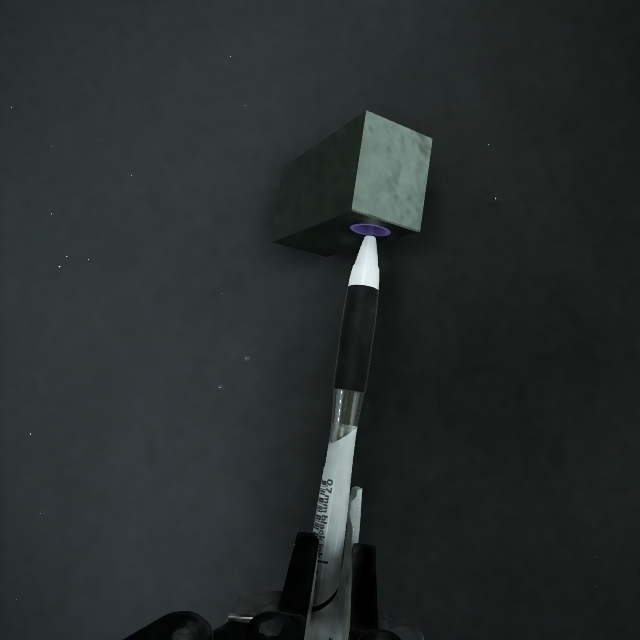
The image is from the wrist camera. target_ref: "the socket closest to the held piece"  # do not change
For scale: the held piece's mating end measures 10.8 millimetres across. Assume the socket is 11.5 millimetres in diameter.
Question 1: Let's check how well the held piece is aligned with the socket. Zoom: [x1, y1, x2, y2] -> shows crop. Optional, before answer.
[280, 170, 450, 340]
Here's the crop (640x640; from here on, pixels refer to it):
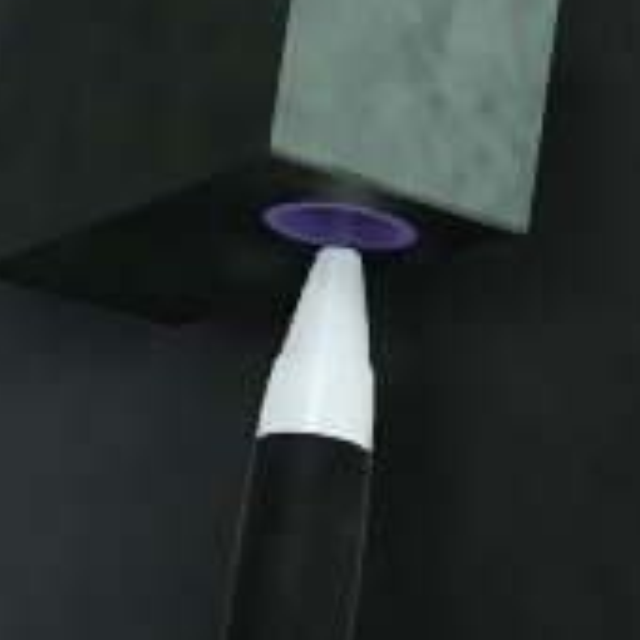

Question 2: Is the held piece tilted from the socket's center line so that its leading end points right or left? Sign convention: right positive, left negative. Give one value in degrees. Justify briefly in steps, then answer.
Leading end at (339, 253)
30 mm back along its center line: (295, 571)
If it were straight, that would be at (293, 576)
The difference has a component of 1.7 px right
At about 11.22 px/mm, that's 1.7 / 11.22 = 0.2 mm
Its rear end leans asin(0.2 / 30) = 0° that way
Answer: 0

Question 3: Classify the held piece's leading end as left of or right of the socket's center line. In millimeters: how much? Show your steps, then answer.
Leading end at (339, 253), socket at (339, 226)
Gap along the axis ≈ 3.2 mm
Pushed straight in, it lands at (344, 220)
Its miss has a component of 3.8 px right
Scale that way ≈ 10.86 px/mm
Offset = 3.8 / 10.86 = 0.3 mm
Answer: Right, 0.3 mm

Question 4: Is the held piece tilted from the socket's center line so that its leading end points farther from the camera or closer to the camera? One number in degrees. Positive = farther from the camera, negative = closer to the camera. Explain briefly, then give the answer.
If it were straight, the held piece would be seen about 75° from end-on
It's seen about 69° from end-on
Its rear end leans 75 - 69 = 6° closer to the camera, so its leading end points farther from the camera
Answer: 6

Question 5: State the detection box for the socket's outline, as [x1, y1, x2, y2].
[278, 207, 402, 245]

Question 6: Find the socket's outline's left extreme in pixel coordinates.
(278, 218)

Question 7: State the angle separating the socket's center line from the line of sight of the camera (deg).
74°

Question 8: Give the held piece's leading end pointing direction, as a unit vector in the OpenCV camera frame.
[0.15, -0.97, 0.19]
